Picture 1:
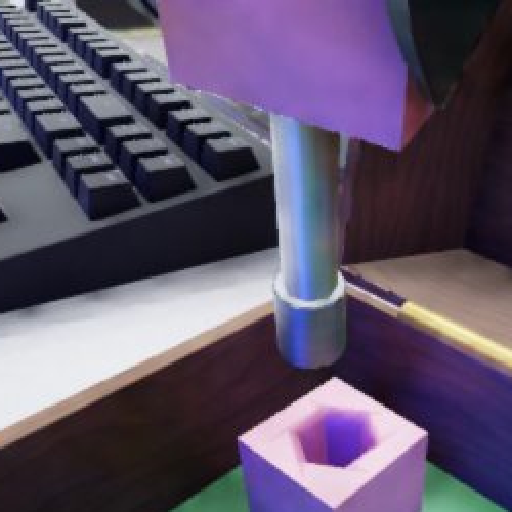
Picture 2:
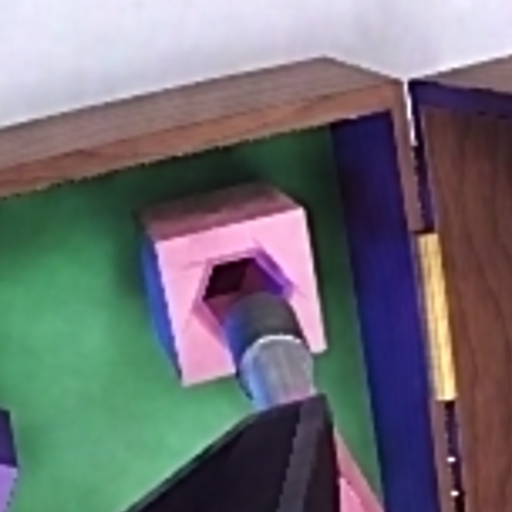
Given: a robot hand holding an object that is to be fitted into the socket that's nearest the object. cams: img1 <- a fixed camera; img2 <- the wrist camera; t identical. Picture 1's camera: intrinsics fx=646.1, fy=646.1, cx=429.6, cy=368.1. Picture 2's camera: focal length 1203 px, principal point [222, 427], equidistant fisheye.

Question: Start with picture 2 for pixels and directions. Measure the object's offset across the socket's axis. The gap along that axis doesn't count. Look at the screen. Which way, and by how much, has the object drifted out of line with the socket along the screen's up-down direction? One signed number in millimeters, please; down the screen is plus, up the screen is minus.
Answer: -2.2 mm
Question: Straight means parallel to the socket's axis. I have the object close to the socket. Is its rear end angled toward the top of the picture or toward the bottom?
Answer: Bottom
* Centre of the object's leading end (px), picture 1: [311, 345]
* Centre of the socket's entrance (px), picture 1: [334, 435]
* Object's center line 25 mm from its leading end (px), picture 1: [308, 225]
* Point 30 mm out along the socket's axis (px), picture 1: [329, 302]
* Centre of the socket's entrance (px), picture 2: [243, 298]
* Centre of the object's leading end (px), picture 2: [260, 325]
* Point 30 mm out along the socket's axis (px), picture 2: [291, 356]
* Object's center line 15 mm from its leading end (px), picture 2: [278, 375]
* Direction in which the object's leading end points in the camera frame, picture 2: [-0.14, -0.54, 0.83]
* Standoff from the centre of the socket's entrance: 21.1 mm
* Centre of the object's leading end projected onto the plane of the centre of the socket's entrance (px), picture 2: [229, 287]
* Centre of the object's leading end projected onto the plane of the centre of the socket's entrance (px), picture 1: [317, 434]
